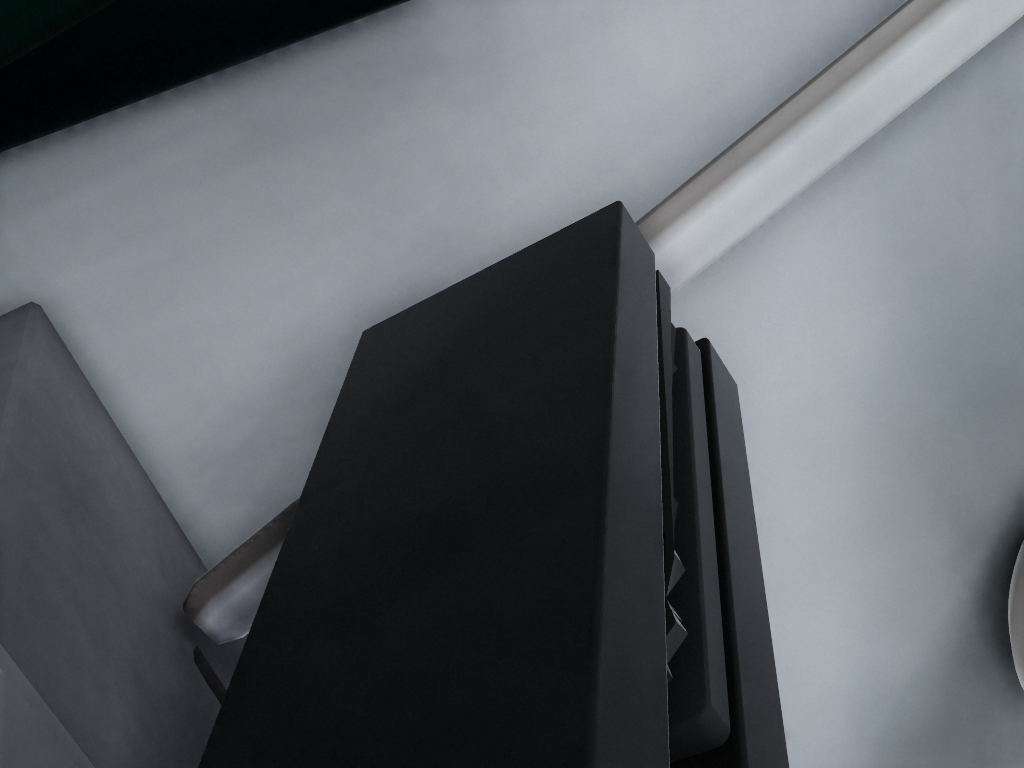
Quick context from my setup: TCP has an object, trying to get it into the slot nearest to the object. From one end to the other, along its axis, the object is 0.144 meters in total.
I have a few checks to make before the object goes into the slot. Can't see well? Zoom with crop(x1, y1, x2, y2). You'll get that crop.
crop(30, 458, 340, 768)
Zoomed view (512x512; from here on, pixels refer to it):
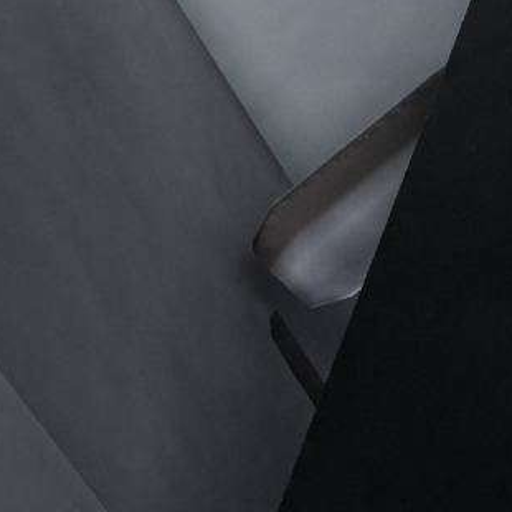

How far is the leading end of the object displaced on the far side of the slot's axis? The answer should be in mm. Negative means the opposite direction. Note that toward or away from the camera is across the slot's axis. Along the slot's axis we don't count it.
-4.1

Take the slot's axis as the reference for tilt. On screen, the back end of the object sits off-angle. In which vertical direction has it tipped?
Up

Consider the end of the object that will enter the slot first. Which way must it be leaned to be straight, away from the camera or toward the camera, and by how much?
Toward the camera, 2°
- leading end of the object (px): (280, 270)
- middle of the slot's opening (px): (306, 374)
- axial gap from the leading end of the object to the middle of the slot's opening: 2.1 mm
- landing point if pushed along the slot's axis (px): (247, 286)
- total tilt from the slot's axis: 13°
